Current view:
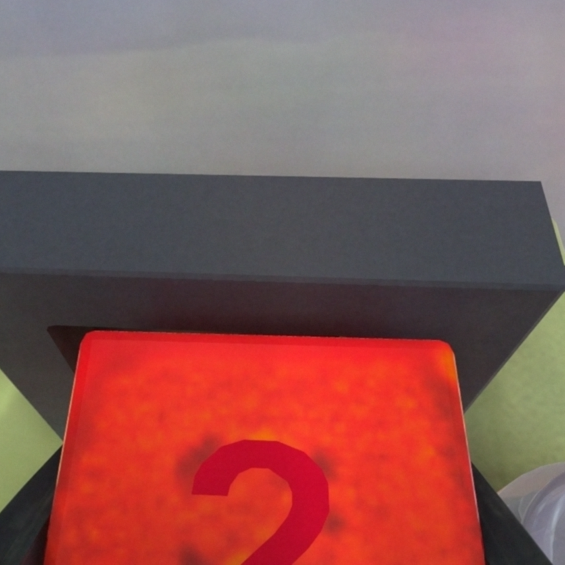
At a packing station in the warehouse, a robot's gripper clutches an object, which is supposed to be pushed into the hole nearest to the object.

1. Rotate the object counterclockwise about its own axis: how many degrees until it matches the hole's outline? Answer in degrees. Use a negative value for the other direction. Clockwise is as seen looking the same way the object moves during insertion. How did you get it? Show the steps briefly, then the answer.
Across its leading end, its midline runs from [116, 382] to [413, 392]
Matched to the hole, that would run from [116, 382] to [413, 391]
So it's rolled about 0°
So: 0
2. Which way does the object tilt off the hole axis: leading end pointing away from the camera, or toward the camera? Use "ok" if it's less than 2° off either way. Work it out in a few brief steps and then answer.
If it were straight, the object would be seen about 70° from end-on
It's seen about 73° from end-on
Its rear end leans 73 - 70 = 3° away from the camera, so its leading end points toward the camera
So: toward
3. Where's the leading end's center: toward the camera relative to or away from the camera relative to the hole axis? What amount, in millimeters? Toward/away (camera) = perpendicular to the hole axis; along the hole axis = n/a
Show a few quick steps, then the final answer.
Leading end at [262, 387], hole at [208, 387]
Gap along the axis ≈ 7.3 mm
Pushed straight in, it lands at [263, 353]
Its miss has a component of 37.5 px toward the camera
Scale that way ≈ 1.66 px/mm
Offset = 37.5 / 1.66 = 22.6 mm
So: toward, 22.6 mm
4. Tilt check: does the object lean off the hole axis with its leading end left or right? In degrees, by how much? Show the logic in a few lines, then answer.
Leading end at [262, 387]
30 mm back along its center line: [260, 551]
If it were straight, that would be at [258, 550]
The difference has a component of 2.6 px right
At about 5.6 px/mm, that's 2.6 / 5.6 = 0.5 mm
Its rear end leans asin(0.5 / 30) = 1° that way, so its leading end points left
So: left, 1°
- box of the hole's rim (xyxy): [43, 324, 360, 433]
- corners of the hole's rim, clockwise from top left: [43, 324], [360, 337], [330, 433], [104, 422]
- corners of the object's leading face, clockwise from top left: [82, 324], [452, 335], [387, 430], [139, 420]
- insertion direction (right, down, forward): [0.06, -0.82, 0.57]
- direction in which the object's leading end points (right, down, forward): [0.05, -0.85, 0.53]
